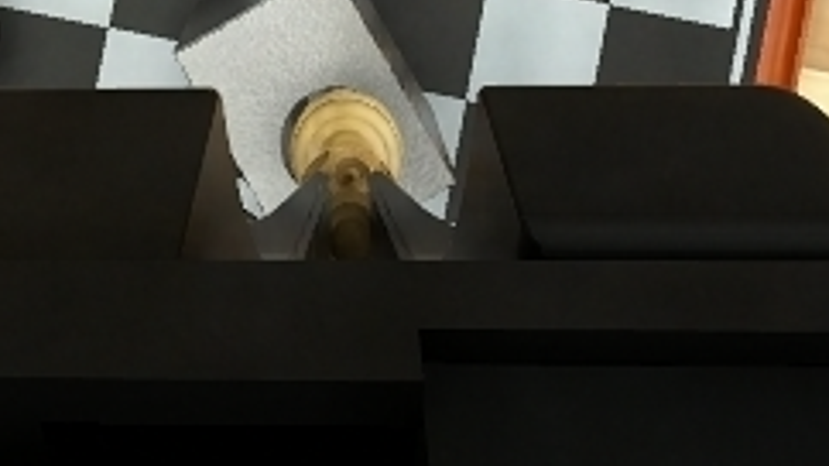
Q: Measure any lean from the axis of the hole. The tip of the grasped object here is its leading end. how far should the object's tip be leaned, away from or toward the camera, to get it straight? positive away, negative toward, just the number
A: -13°
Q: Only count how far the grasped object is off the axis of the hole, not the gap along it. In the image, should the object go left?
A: Yes
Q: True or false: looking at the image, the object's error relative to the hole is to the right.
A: True
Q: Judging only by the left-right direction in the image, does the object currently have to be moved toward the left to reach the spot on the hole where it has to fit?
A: Yes
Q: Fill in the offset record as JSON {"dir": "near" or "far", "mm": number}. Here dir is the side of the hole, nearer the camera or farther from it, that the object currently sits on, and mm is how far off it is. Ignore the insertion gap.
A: {"dir": "near", "mm": 4.0}
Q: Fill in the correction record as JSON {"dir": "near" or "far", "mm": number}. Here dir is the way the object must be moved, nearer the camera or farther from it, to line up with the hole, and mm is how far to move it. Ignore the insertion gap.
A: {"dir": "far", "mm": 4.0}
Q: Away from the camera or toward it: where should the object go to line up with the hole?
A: Away from it
